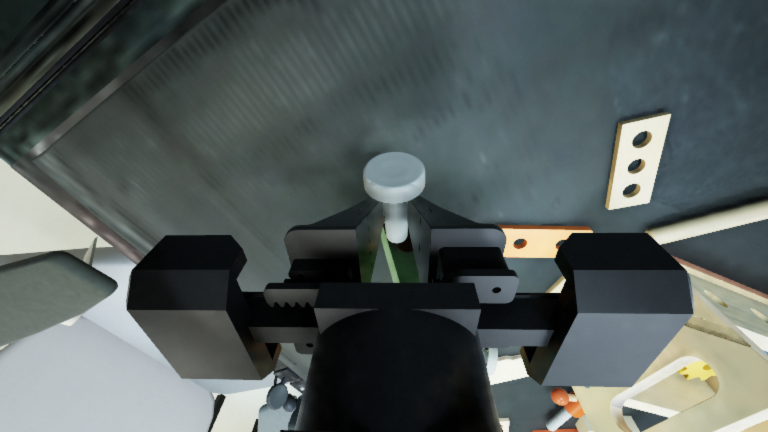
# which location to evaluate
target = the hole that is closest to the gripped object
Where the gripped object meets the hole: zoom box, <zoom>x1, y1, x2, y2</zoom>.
<zoom>350, 150, 460, 260</zoom>
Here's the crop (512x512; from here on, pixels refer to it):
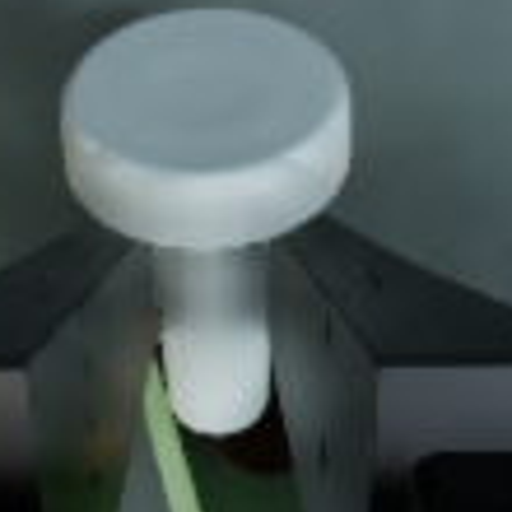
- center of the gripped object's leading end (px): [218, 397]
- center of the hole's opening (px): [266, 426]
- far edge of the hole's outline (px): [265, 382]
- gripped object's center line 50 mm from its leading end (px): [205, 116]
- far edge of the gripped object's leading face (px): [218, 360]
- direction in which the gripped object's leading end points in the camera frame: [0.06, 0.69, 0.72]
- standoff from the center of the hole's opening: 5.2 mm
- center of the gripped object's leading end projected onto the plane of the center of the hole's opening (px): [219, 419]
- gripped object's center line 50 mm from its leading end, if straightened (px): [208, 131]
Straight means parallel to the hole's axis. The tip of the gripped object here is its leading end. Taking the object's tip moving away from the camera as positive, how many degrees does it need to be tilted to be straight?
3.0°
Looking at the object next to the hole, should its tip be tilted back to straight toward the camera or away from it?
Its tip should be tilted back away from the camera.
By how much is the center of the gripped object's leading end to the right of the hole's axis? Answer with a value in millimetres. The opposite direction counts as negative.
-6.7
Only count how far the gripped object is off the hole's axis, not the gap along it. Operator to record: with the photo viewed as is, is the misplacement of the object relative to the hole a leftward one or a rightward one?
Leftward
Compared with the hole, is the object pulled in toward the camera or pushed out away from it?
Pushed out
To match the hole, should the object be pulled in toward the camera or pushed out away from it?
Pulled in
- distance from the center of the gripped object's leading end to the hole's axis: 6.9 mm
